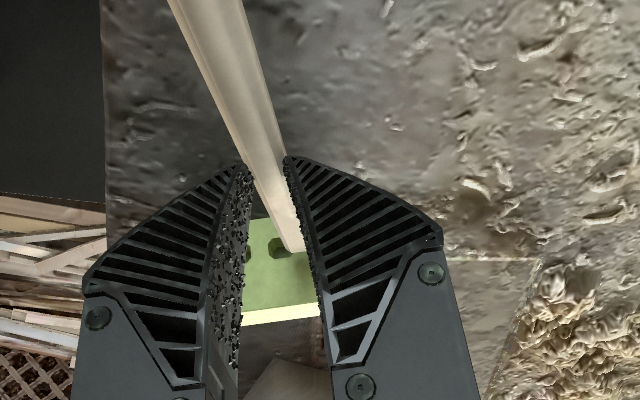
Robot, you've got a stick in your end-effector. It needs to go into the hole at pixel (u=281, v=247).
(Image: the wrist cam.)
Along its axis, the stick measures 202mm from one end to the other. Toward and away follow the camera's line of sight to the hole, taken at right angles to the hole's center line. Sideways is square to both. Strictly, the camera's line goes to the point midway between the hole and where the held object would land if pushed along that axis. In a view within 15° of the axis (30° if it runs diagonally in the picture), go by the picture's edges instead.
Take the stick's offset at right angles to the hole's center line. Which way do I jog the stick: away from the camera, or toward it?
away
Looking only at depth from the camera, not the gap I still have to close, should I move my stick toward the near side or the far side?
Toward the far side.
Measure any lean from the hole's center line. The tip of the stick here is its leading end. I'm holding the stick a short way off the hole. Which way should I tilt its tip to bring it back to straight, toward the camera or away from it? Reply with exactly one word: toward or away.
toward
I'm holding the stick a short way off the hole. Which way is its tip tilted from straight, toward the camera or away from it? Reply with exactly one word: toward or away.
away
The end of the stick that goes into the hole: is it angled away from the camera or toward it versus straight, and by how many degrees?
Away from the camera, 4.6°
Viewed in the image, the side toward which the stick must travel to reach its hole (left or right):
Left
